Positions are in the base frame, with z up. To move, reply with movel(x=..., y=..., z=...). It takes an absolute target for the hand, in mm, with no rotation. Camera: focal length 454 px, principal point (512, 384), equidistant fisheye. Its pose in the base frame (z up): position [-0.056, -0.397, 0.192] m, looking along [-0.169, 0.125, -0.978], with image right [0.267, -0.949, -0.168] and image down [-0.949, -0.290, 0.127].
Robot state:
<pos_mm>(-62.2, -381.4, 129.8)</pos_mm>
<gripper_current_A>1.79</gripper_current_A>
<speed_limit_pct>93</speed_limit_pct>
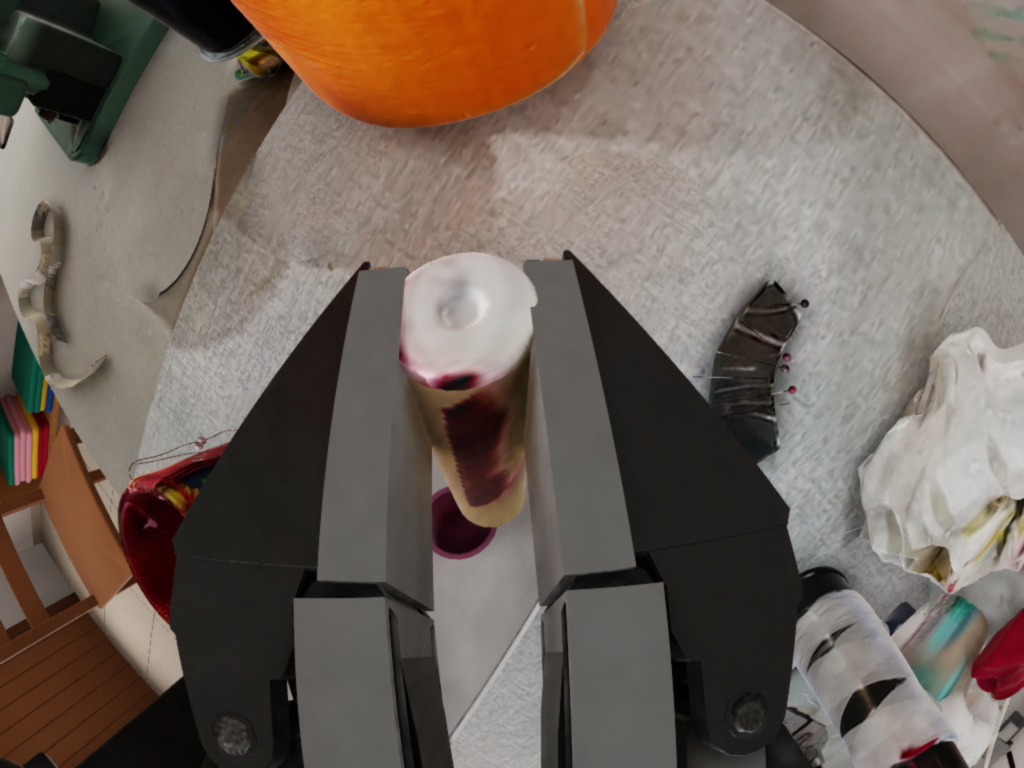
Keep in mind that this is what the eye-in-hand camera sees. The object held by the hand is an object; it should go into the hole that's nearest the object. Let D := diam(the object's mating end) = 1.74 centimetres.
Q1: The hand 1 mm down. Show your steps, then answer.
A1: Now at (-62.2, -381.4, 129.8)
Move by (0.0, 0.0, -1.0)
x: -62.2 + 0.0 = -62.2
y: -381.4 + 0.0 = -381.4
z: 129.8 - 1.0 = 128.8
Answer: movel(x=-62.2, y=-381.4, z=128.8)

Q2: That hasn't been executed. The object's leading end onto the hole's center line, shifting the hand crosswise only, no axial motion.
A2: movel(x=-66.3, y=-372.4, z=132.6)

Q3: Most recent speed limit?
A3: 93%
